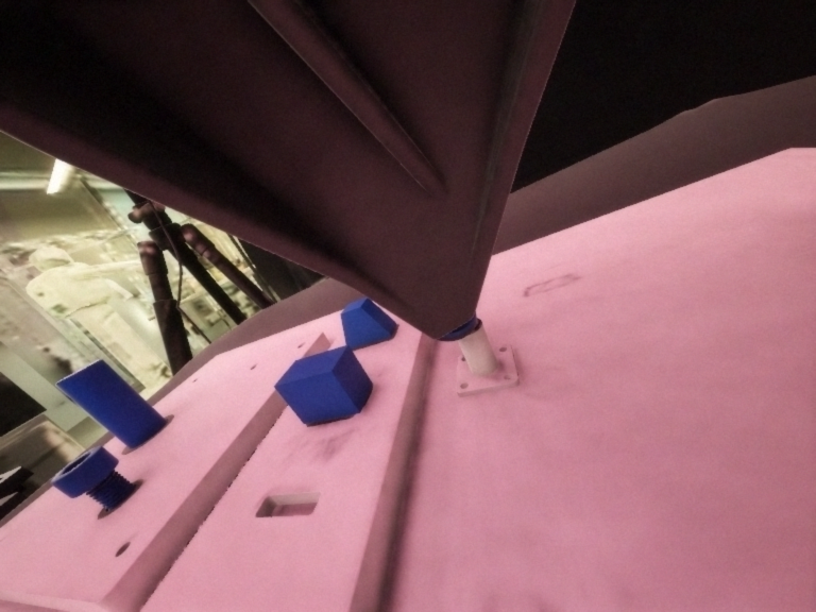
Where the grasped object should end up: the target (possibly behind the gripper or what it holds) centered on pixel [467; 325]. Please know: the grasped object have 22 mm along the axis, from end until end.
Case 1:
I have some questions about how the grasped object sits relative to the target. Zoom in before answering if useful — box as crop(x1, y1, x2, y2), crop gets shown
crop(390, 260, 500, 370)
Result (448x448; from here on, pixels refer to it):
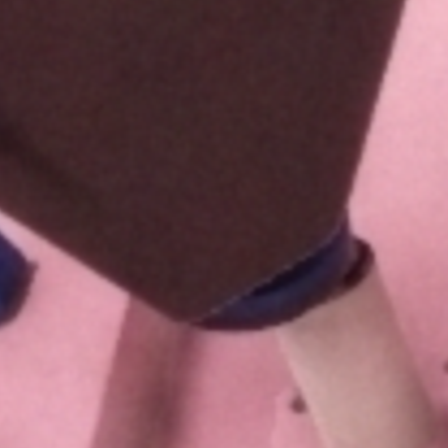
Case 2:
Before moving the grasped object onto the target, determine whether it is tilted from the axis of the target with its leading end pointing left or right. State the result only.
Left
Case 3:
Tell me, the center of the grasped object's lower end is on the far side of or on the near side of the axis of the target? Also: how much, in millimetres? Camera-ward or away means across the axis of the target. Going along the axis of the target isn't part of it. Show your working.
Leading end at (248, 257), target at (312, 266)
Gap along the axis ≈ 2.2 mm
Pushed straight on, it lands at (259, 283)
Its miss has a component of 4.7 px to the far side
Scale that way ≈ 7.17 px/mm
Offset = 4.7 / 7.17 = 0.7 mm
=> Far side, 0.7 mm
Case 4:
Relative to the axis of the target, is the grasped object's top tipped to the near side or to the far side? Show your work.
If it were straight, the grasped object would be seen about 62° from end-on
It's seen about 46° from end-on
Its top leans 62 - 46 = 16° to the near side, so its leading end points to the far side
=> Near side
